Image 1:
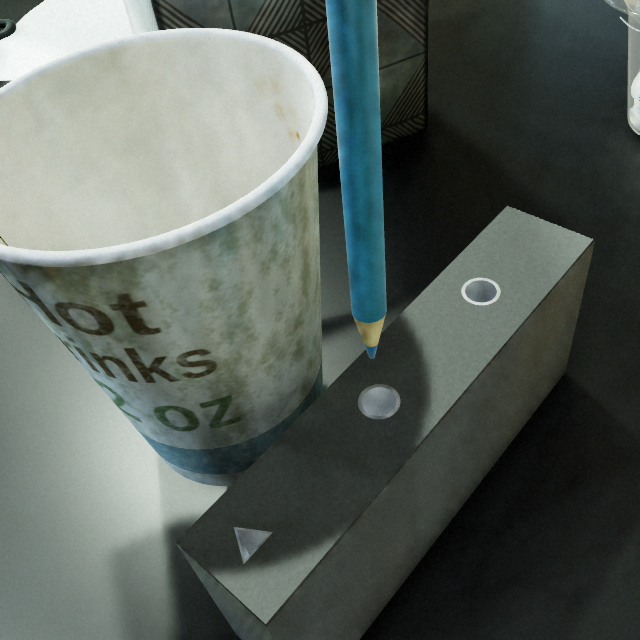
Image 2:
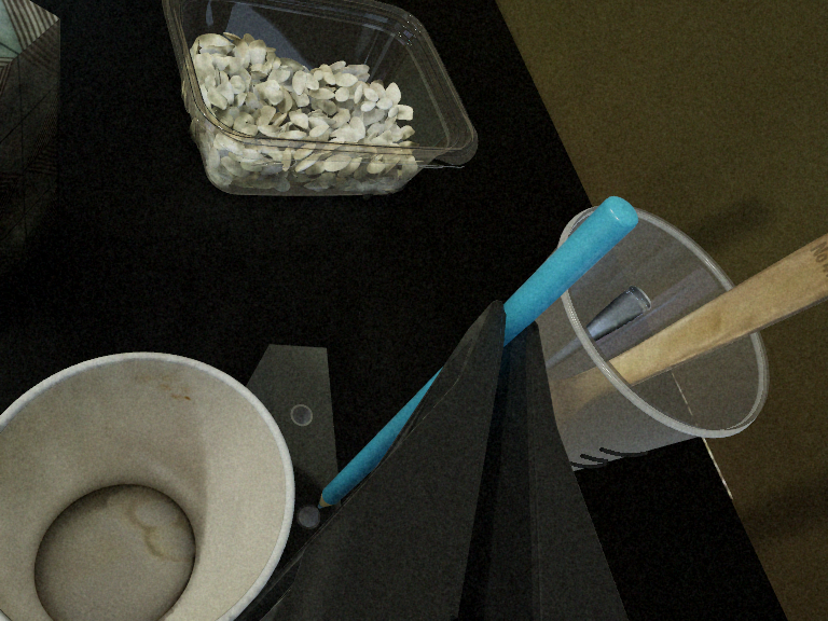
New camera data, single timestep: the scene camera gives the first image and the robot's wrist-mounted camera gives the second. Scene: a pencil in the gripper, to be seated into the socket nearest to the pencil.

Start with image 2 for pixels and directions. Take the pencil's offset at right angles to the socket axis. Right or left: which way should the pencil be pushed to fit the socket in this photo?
It should be pushed to the right.

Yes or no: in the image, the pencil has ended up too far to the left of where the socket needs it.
Yes

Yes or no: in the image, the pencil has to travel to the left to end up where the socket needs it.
No

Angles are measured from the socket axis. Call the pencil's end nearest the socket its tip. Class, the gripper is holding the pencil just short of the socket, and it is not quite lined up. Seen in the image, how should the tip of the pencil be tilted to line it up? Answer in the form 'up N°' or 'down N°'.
up 3°

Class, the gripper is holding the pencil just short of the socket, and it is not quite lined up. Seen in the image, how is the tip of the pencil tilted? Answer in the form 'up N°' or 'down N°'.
down 3°
